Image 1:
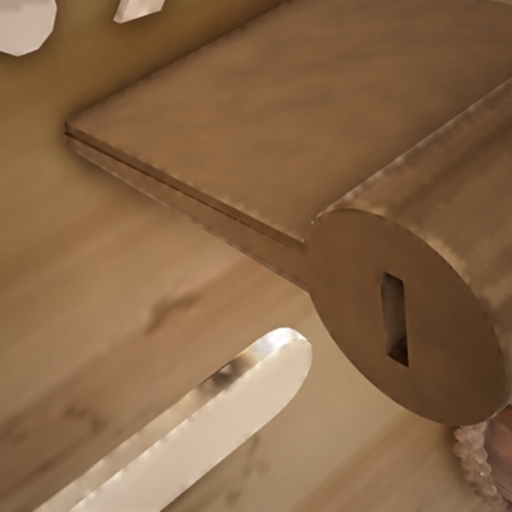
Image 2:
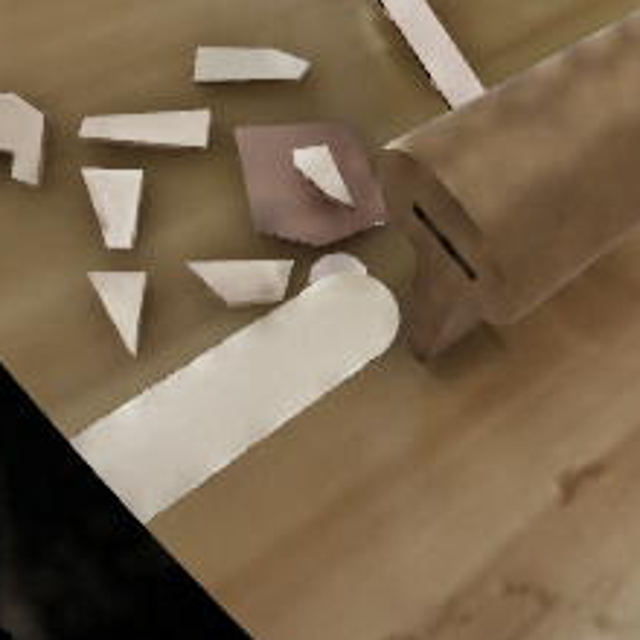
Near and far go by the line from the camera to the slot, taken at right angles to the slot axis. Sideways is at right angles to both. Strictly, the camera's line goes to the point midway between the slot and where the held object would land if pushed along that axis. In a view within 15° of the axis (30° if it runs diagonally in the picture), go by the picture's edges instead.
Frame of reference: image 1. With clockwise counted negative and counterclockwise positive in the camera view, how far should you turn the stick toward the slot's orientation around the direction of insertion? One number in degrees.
+10°
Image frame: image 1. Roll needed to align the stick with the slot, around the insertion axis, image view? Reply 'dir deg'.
ccw 10
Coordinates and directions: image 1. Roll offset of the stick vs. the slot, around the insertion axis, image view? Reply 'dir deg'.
cw 10
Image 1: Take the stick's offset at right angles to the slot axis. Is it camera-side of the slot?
No.
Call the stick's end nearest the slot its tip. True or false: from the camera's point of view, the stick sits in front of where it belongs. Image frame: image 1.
False
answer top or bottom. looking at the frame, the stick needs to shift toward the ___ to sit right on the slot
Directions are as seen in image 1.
bottom
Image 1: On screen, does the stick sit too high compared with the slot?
Yes
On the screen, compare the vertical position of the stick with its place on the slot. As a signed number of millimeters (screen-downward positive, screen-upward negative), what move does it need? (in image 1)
+3.0 mm
